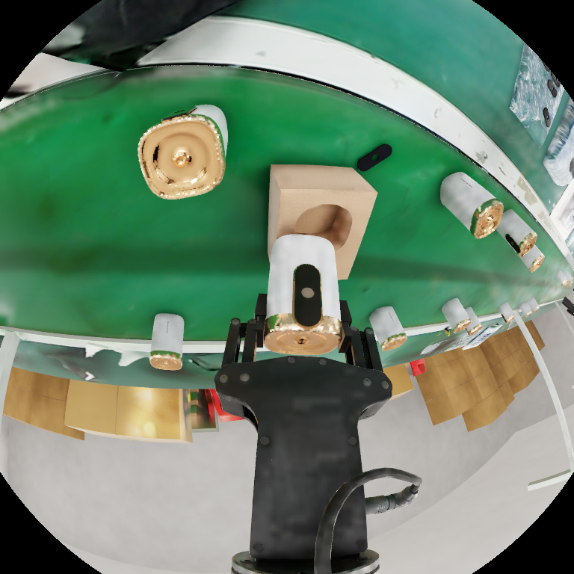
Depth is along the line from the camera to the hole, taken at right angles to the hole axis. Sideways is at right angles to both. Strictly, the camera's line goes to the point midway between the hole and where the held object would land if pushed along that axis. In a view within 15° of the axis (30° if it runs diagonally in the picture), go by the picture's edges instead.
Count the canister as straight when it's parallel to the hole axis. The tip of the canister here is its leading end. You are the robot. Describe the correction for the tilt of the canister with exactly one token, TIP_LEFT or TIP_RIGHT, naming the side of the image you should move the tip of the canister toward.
TIP_LEFT
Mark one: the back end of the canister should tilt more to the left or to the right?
right
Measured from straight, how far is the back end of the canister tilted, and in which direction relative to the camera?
2°, away from the camera
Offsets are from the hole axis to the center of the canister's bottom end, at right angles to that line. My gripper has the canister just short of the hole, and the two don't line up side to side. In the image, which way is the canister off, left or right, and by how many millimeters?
Left, 23.6 mm
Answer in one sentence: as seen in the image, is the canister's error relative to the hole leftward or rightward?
Its error is leftward.
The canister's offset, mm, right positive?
-23.6 mm
